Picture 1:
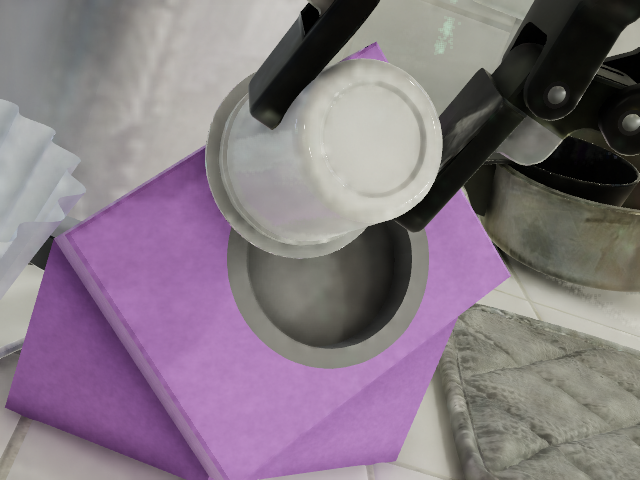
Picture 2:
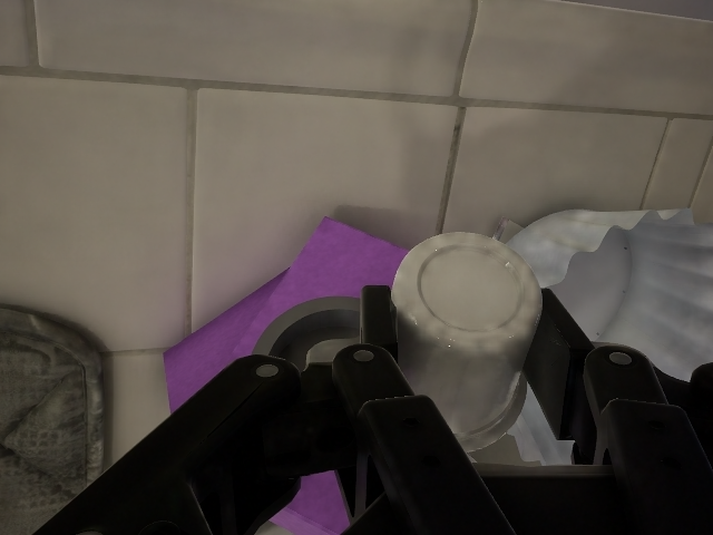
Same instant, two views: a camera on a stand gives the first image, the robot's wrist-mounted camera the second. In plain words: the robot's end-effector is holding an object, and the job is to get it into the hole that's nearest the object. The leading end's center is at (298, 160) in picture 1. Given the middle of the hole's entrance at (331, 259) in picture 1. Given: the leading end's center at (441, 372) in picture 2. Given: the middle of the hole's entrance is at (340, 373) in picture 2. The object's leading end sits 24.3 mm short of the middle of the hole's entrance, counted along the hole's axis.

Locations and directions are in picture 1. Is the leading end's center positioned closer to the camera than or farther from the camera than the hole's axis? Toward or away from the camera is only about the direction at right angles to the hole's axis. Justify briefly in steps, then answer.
Picture 1: leading end at (298, 160), hole at (331, 259)
Picture 2: leading end at (441, 372), hole at (340, 373)
Let g be the gap along the axis, d the offset away from picture 1's camera, and s the offset downward in picture 1
s ≈ -27.4 mm
In picture 1 it looks -6.7 mm out along the axis: 0.38 g + 0.92 d + 0.11 s = -6.7
In picture 2 it looks 3.0 mm out along the axis: 0.45 g - 0.65 d + 0.62 s = 3.0
Solving: g = 24.2 mm, d = -14.0 mm
Answer: Closer
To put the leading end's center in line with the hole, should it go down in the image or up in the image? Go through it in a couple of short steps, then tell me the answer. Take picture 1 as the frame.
Leading end at (298, 160), hole at (331, 259)
Gap along the axis ≈ 24.3 mm
Pushed straight in, it lands at (268, 170)
Its miss has a component of 98.4 px up in the image
Scale that way ≈ 3.59 px/mm
Offset = 98.4 / 3.59 = 27.4 mm
Answer: Down
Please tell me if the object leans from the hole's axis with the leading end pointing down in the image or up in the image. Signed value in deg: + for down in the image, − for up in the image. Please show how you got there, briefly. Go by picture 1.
Leading end at (298, 160)
30 mm back along its center line: (346, 147)
If it were straight, that would be at (344, 146)
The difference has a component of 1.2 px down in the image
At about 4.4 px/mm, that's 1.2 / 4.4 = 0.3 mm
Its rear end leans asin(0.3 / 30) = 1° that way, so its leading end points up in the image
Answer: -1
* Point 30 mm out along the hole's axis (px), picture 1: (376, 256)
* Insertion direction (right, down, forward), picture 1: [-0.37, 0.04, 0.93]
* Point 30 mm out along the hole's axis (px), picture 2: (344, 327)
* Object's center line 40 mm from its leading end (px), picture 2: (466, 297)
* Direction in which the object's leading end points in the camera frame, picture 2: [-0.05, 0.59, 0.81]
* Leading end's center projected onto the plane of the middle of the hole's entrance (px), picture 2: (429, 406)
